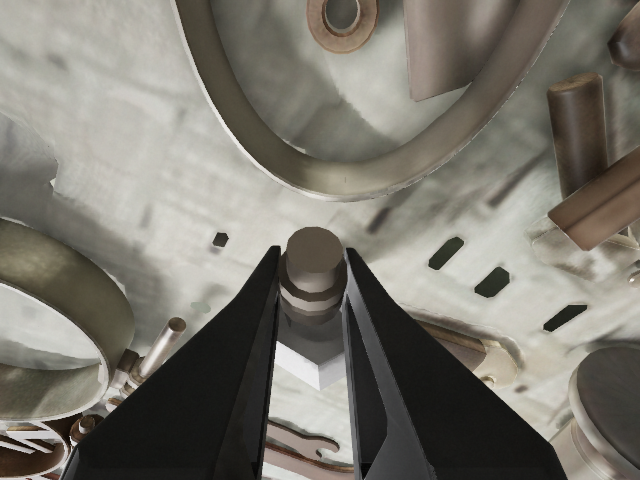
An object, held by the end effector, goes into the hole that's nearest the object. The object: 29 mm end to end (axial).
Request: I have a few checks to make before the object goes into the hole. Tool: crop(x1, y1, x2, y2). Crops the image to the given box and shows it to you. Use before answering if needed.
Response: crop(230, 210, 410, 390)
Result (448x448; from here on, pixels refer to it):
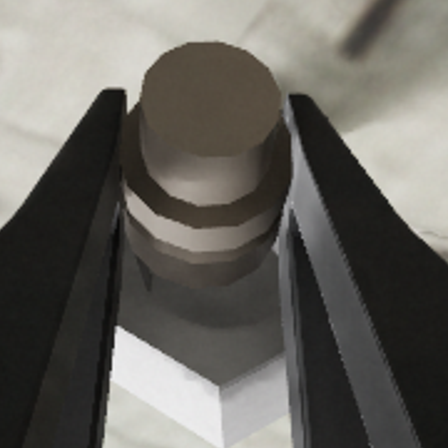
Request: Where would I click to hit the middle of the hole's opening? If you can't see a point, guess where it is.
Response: [223, 246]
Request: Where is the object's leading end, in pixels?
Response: [201, 214]
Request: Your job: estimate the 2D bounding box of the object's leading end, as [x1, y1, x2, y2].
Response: [122, 147, 277, 288]
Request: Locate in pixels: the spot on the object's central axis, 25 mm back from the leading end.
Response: [211, 115]
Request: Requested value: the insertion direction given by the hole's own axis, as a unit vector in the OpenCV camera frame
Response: [0.02, 0.66, 0.75]
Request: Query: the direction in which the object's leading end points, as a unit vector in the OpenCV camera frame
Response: [-0.07, 0.59, 0.81]
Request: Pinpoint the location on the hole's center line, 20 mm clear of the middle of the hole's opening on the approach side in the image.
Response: [219, 162]
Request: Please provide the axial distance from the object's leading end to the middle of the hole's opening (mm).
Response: 4.0 mm
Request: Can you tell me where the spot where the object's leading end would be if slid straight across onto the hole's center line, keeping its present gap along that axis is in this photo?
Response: [222, 231]
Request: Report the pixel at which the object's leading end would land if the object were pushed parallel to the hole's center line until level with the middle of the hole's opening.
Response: [202, 229]
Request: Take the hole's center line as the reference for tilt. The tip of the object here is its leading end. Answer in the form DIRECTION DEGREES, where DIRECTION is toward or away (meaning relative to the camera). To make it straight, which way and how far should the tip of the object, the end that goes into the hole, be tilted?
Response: toward 5.9
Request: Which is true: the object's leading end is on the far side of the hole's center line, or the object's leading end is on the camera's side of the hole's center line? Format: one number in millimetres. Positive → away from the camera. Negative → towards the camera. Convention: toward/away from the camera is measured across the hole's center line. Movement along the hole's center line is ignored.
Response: 2.9
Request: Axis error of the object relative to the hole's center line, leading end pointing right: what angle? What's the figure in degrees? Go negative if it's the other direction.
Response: -4.9
